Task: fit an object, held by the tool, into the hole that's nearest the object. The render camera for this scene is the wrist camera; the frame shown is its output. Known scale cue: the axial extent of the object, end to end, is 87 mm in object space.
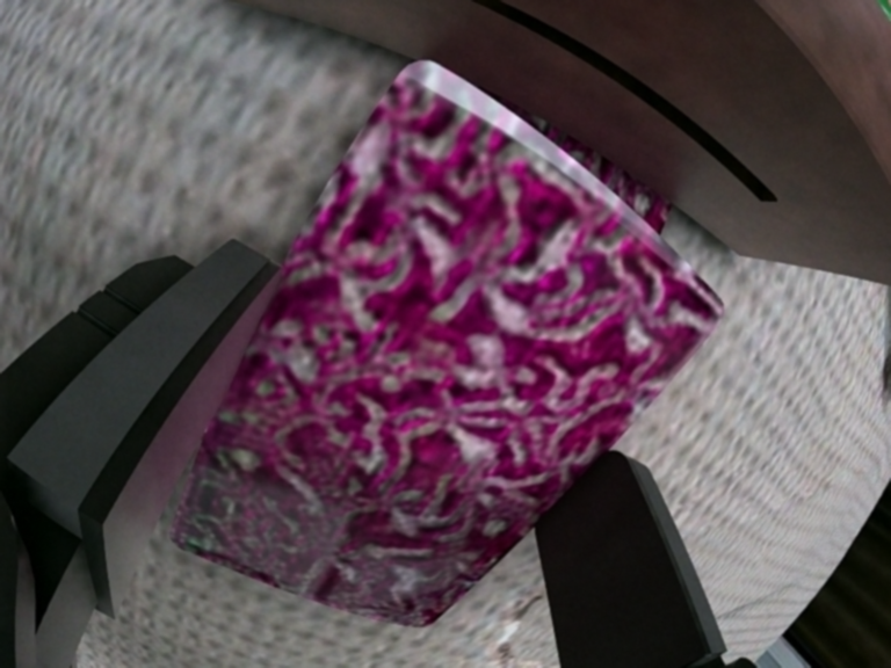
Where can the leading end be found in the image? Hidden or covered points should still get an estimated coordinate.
(609, 190)

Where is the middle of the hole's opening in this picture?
(633, 83)

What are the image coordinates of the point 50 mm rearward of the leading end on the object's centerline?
(396, 482)

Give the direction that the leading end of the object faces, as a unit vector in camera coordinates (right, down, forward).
[0.55, -0.80, -0.24]

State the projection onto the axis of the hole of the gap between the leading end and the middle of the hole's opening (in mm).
13.7 mm

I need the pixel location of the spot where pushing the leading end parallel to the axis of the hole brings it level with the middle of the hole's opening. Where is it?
(643, 102)

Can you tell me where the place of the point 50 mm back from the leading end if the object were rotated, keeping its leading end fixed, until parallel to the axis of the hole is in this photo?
(449, 524)

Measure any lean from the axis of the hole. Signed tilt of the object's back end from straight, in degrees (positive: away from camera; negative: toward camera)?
+2°

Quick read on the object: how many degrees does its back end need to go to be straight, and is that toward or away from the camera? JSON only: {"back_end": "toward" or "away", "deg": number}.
{"back_end": "toward", "deg": 2}

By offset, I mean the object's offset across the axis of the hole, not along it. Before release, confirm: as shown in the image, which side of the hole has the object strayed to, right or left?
Right

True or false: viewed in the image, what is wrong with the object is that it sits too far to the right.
True

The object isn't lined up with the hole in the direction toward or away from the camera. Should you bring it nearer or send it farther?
Nearer

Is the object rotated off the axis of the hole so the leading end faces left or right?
Right
